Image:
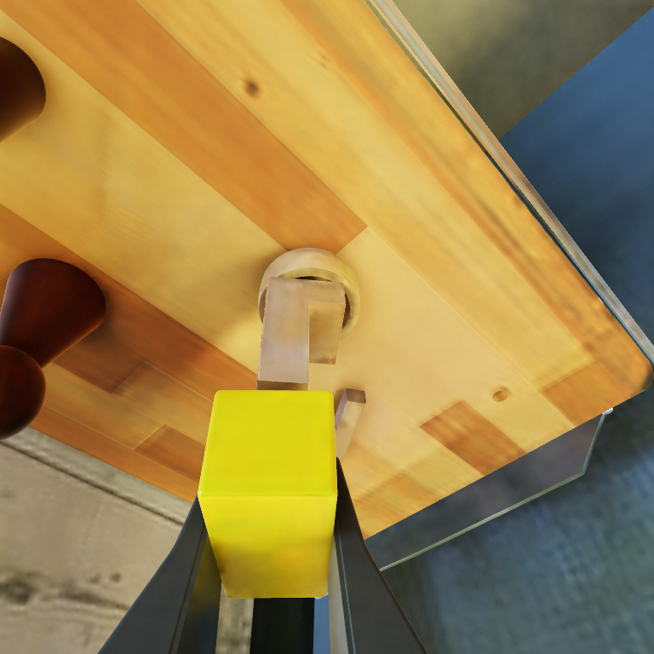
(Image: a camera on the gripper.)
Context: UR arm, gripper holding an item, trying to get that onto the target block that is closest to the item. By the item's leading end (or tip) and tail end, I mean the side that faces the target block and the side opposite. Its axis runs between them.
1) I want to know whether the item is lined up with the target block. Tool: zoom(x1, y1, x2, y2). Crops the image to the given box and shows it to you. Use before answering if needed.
zoom(110, 300, 410, 600)
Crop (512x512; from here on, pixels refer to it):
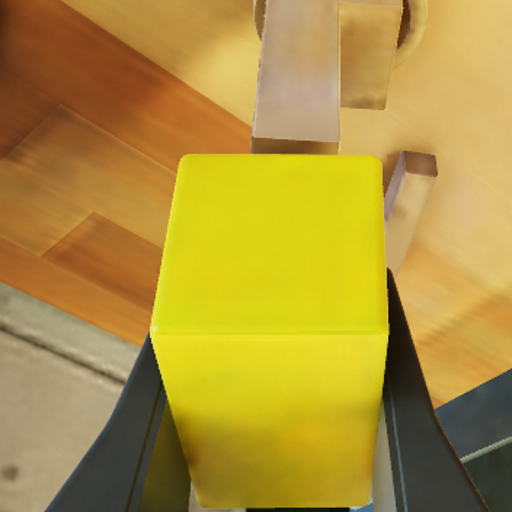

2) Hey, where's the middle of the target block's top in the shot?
x=292, y=199

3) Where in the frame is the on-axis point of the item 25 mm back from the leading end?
x=279, y=413

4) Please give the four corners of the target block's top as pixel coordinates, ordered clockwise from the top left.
x=250, y=137, x=342, y=142, x=328, y=254, x=247, y=251

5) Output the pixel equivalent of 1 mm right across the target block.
5.6

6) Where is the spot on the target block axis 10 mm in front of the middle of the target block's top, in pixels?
x=289, y=243

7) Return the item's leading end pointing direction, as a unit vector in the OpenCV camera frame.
[-0.02, -0.69, 0.72]

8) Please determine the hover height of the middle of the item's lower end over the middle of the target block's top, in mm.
14 mm

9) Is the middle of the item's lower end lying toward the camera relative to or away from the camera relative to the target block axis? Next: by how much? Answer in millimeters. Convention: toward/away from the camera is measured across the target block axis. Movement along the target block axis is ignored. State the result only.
0 mm

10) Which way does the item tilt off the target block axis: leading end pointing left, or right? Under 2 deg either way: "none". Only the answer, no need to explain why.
none

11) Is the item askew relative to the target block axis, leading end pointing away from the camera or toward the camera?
toward

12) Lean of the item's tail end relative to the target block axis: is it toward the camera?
no

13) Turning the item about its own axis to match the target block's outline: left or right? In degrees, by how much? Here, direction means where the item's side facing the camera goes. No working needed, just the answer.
right, 4.2 deg

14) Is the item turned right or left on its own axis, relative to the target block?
left

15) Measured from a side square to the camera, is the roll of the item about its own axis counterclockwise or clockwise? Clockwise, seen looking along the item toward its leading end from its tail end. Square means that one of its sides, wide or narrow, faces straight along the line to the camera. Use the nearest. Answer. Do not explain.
counterclockwise
